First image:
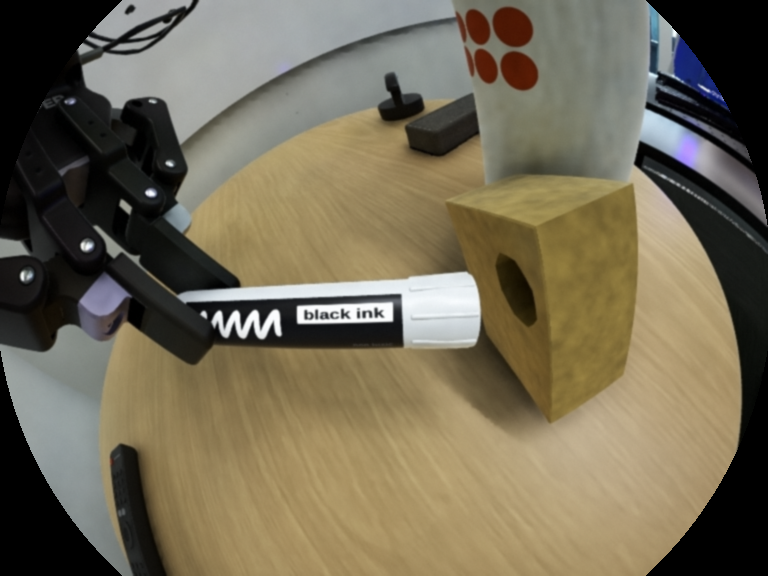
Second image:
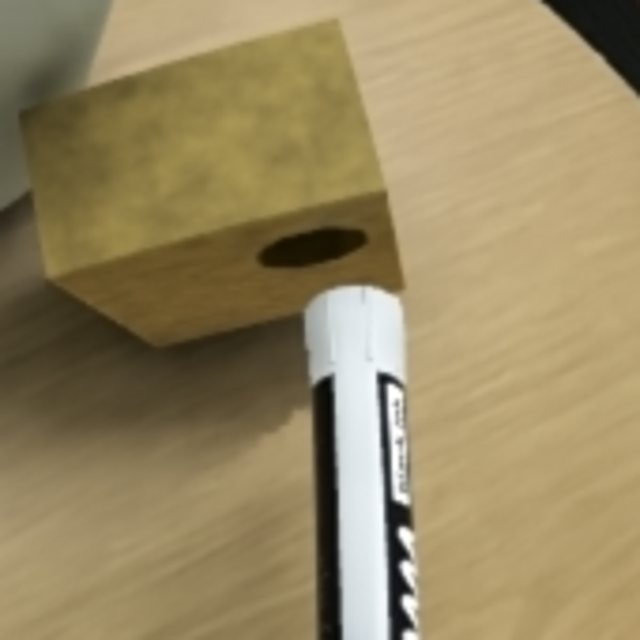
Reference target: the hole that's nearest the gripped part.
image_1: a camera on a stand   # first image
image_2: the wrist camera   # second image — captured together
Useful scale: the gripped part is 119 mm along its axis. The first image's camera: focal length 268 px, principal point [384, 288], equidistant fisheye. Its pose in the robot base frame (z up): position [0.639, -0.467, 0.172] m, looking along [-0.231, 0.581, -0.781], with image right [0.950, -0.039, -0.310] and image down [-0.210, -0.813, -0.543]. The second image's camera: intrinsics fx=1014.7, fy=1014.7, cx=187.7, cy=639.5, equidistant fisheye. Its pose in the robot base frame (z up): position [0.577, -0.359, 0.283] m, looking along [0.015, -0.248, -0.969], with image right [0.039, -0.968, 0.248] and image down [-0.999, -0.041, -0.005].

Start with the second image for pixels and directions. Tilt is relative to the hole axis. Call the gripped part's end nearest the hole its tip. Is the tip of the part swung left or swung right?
It's swung right.

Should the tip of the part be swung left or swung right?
It should be swung left.

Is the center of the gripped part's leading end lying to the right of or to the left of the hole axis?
right

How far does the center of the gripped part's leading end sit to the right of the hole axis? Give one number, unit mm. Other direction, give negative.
5.2

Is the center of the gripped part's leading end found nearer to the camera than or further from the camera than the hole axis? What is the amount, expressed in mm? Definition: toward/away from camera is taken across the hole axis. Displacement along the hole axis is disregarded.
nearer, 4.3 mm

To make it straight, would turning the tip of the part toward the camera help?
Yes

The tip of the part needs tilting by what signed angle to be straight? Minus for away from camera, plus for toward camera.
+19°

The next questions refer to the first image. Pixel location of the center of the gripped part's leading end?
[470, 310]

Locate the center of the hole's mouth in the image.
[514, 290]

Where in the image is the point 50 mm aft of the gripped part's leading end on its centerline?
[285, 316]

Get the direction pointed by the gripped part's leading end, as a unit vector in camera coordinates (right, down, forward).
[1.00, -0.04, -0.07]

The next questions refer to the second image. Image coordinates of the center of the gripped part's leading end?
[353, 312]

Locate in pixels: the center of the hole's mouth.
[312, 248]

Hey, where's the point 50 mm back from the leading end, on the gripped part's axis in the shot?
[365, 554]

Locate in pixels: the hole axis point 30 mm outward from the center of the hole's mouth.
[344, 390]

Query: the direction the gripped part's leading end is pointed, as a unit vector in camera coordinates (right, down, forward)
[0.02, -0.97, 0.25]

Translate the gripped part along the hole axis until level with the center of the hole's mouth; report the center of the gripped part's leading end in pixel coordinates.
[336, 237]

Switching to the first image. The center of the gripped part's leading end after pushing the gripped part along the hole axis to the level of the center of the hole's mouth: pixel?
[522, 285]
